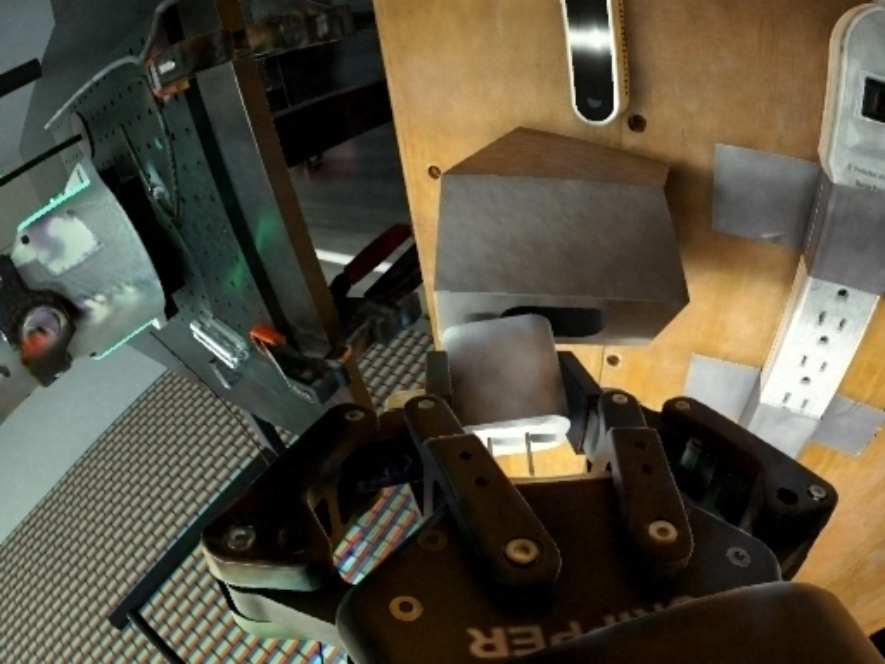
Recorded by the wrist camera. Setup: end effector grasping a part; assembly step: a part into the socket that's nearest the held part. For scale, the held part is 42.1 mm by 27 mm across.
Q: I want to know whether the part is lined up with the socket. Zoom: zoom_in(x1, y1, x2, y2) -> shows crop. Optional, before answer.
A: zoom_in(350, 280, 680, 610)
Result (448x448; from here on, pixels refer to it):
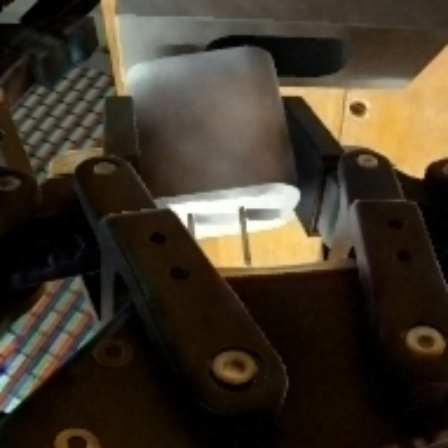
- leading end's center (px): [200, 82]
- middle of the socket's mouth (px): [278, 57]
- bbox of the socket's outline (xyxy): [203, 34, 355, 77]
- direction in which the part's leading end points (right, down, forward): [-0.03, -0.78, 0.62]
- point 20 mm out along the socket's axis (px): [281, 124]
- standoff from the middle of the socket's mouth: 7.3 mm
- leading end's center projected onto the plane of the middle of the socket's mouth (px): [200, 59]
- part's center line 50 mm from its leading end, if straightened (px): [198, 260]

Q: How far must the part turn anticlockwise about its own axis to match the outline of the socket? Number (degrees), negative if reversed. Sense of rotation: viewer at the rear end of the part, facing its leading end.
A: -10

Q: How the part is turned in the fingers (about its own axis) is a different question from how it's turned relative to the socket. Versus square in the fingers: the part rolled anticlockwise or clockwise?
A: anticlockwise

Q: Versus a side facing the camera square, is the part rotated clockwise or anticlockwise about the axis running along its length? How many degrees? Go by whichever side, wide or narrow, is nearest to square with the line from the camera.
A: anticlockwise, 2 degrees

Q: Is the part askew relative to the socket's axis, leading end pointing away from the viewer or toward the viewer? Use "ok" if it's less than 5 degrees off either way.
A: away

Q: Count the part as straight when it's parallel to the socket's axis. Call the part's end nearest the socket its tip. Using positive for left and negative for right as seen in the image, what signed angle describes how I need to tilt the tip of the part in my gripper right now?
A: -7°
